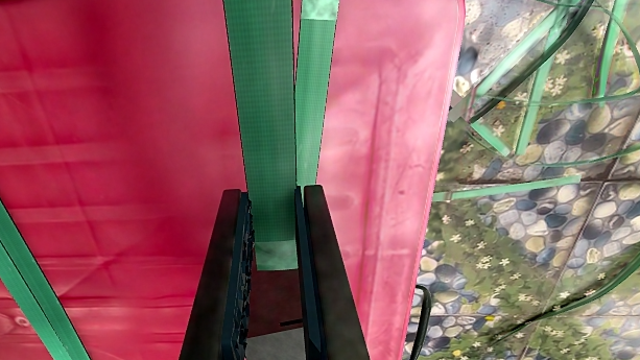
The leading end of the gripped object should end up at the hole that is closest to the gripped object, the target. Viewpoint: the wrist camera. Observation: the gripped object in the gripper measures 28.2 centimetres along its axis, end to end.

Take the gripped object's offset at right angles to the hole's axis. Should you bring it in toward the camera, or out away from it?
In toward the camera
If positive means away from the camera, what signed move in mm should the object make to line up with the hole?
-2.6 mm
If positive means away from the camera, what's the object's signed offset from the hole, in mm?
+2.6 mm
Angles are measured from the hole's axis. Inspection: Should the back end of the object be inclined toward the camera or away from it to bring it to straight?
The back end should be inclined 10° away from the camera.
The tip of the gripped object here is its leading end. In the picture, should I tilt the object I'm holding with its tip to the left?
No
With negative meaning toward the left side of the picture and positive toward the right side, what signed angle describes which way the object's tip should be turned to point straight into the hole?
+12°
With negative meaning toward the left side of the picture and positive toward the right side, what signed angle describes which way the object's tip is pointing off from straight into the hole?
-12°
